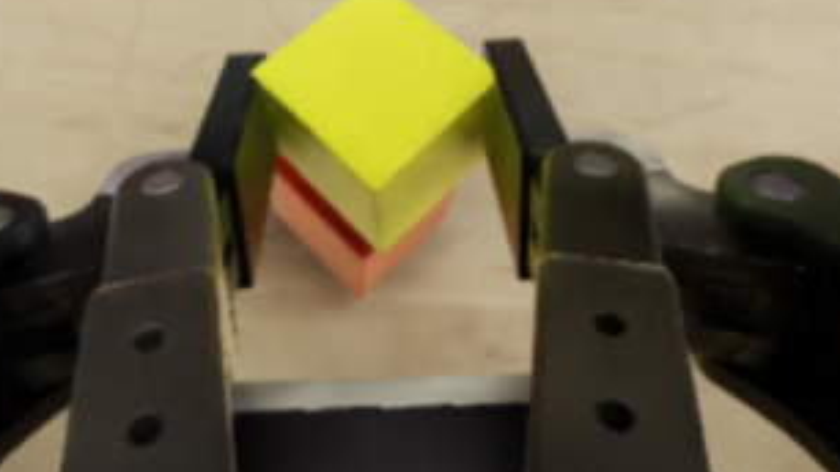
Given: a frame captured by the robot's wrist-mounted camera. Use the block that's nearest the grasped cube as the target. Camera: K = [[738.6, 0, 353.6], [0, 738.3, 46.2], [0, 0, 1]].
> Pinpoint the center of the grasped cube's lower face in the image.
(380, 152)

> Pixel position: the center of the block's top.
(363, 159)

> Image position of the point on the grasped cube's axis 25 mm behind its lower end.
(375, 85)

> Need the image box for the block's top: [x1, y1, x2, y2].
[261, 72, 466, 261]

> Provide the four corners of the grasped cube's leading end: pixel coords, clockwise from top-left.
(275, 149), (379, 62), (488, 154), (381, 257)

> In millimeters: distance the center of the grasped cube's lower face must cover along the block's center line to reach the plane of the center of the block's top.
8.1 mm

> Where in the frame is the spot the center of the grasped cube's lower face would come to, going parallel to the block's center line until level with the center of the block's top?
(378, 169)

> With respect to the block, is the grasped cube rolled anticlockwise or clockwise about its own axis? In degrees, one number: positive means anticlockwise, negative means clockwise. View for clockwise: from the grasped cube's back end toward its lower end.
-1

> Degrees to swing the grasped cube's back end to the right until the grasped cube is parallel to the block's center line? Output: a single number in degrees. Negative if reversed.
5

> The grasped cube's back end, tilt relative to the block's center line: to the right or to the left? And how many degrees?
Left, 5 deg

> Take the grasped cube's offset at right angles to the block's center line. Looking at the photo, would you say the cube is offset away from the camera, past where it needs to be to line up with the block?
No
